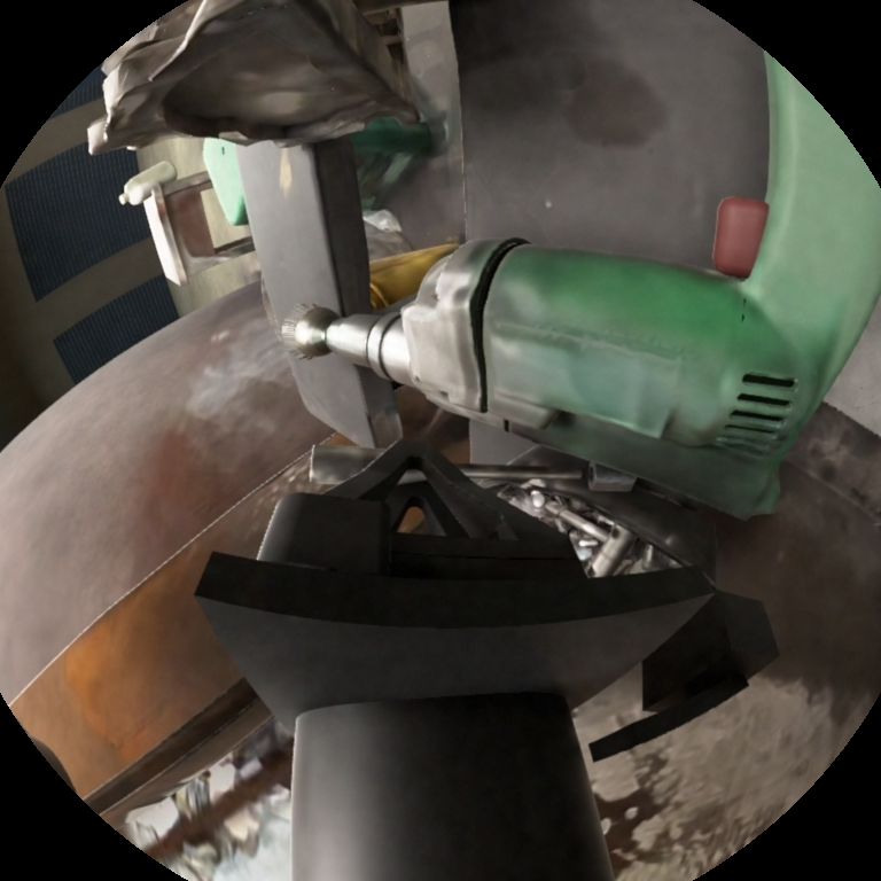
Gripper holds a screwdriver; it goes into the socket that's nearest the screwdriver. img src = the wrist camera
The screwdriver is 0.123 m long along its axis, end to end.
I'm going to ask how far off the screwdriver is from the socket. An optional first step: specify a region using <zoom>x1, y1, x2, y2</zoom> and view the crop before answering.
<zoom>510, 430, 630, 550</zoom>
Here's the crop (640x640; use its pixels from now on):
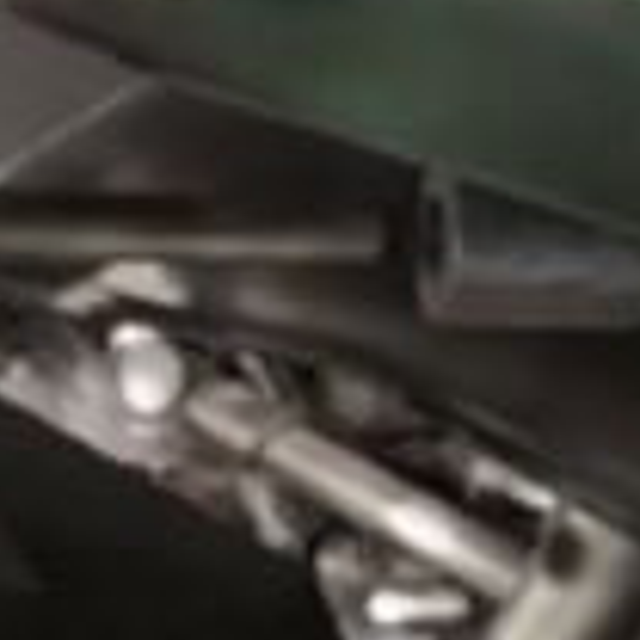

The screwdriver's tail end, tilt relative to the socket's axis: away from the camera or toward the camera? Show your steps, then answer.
If it were straight, the screwdriver would be seen about 77° from end-on
It's seen about 51° from end-on
Its tail end leans 77 - 51 = 26° toward the camera, so its leading end points away from the camera
Answer: Toward

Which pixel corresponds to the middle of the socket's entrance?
[435, 238]

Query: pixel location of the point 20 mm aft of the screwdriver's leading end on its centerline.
[213, 228]

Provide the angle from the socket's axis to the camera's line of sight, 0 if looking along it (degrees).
76°

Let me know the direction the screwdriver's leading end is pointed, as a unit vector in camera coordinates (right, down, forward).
[0.96, 0.06, 0.26]

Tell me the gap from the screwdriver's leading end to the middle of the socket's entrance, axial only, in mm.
4.0 mm

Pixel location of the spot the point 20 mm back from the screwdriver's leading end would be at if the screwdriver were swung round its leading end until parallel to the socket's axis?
[178, 223]

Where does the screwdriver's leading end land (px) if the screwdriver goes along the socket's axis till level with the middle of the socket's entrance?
[434, 233]
